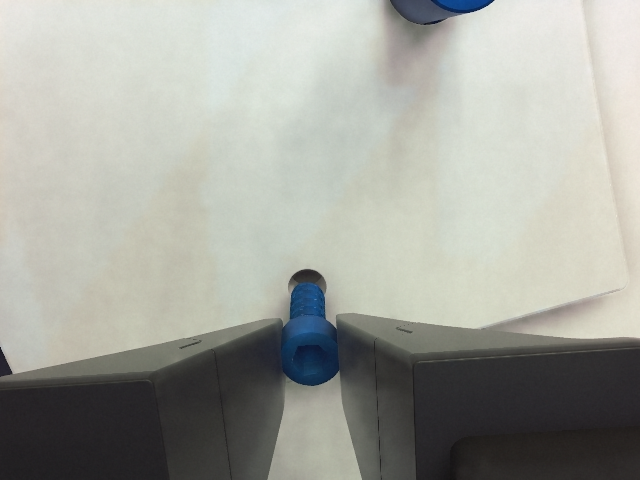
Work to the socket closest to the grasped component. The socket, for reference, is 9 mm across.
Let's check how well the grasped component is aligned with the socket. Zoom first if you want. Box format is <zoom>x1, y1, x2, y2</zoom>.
<zoom>240, 220, 390, 370</zoom>
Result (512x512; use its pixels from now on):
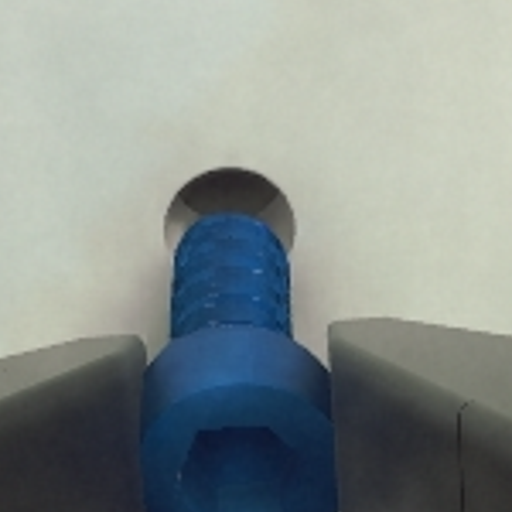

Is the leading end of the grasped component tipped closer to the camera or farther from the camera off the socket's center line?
closer

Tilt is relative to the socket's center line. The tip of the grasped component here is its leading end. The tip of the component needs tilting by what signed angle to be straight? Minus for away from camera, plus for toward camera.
-5°

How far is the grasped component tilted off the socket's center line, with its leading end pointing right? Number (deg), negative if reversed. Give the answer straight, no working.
-1

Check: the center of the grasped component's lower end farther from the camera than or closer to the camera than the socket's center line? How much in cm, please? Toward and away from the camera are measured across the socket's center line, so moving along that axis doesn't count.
farther, 0.16 cm

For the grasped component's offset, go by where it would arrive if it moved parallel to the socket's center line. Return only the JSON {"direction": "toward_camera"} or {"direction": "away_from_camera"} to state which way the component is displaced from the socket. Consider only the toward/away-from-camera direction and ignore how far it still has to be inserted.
{"direction": "away_from_camera"}

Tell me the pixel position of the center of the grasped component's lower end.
(231, 262)

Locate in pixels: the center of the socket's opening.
(229, 231)

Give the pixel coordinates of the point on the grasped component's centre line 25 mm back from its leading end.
(240, 453)

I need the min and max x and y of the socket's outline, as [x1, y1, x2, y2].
[165, 169, 293, 291]

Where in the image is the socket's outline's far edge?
(230, 291)

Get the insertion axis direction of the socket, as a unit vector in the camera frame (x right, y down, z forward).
[-0.03, -0.28, 0.96]

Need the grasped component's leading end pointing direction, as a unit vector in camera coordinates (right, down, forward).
[-0.04, -0.37, 0.93]

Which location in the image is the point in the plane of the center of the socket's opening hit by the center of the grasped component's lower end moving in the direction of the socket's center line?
(231, 252)

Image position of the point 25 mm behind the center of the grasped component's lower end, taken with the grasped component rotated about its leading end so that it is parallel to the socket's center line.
(235, 419)
